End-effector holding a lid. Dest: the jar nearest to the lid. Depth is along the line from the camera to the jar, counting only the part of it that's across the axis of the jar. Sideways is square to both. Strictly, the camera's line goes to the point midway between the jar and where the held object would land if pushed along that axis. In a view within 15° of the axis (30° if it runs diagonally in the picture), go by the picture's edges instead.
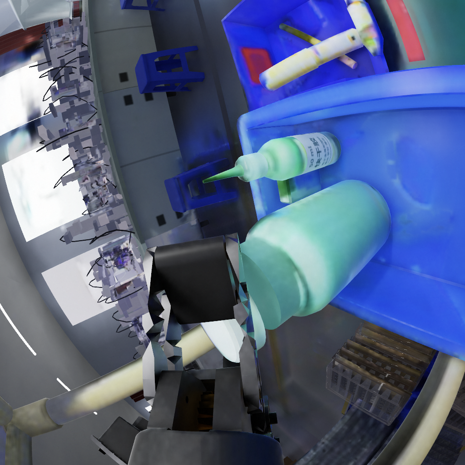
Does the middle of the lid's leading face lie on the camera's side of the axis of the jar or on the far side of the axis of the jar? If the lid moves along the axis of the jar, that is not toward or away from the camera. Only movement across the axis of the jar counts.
Far side

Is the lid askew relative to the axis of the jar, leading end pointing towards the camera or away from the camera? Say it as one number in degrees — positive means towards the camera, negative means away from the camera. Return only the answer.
-1

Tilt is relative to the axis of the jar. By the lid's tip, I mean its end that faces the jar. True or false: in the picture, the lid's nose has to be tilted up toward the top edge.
True

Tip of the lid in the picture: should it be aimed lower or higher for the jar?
higher
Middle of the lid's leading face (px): (233,307)
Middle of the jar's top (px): (248,291)
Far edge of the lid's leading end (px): (221,313)
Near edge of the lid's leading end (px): (251,296)
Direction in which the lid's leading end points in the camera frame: [0.82, -0.34, 0.46]
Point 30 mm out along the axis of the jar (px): (209,314)
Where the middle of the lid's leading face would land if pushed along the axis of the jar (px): (246,298)
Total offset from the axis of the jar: 10.4 mm
